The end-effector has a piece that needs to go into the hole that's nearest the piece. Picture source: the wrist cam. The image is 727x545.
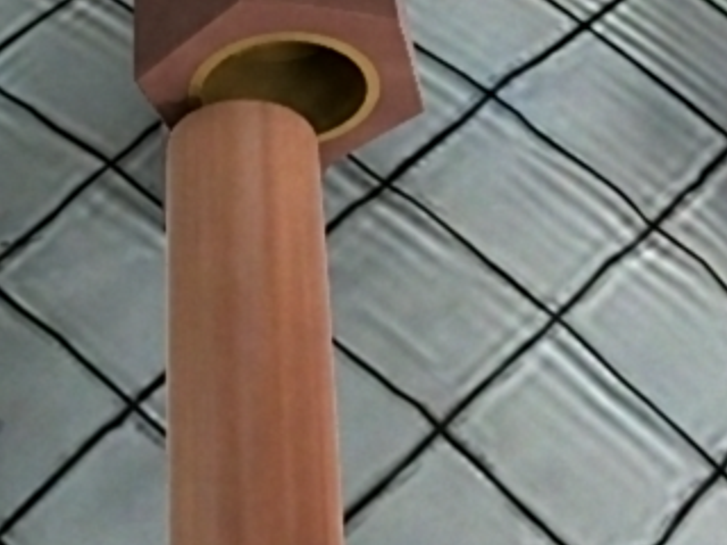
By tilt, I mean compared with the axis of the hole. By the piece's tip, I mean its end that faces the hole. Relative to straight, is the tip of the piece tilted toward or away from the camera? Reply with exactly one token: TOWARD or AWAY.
AWAY
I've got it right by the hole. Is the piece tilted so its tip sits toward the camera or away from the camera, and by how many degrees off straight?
Tip away from the camera, 2°
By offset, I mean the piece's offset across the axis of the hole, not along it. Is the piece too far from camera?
Yes
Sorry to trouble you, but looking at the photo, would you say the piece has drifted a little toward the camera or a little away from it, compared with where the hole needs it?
away
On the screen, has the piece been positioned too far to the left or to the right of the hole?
It has been positioned too far to the left.
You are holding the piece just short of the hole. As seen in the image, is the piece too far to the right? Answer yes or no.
No
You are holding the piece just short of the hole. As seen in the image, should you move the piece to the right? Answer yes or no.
Yes
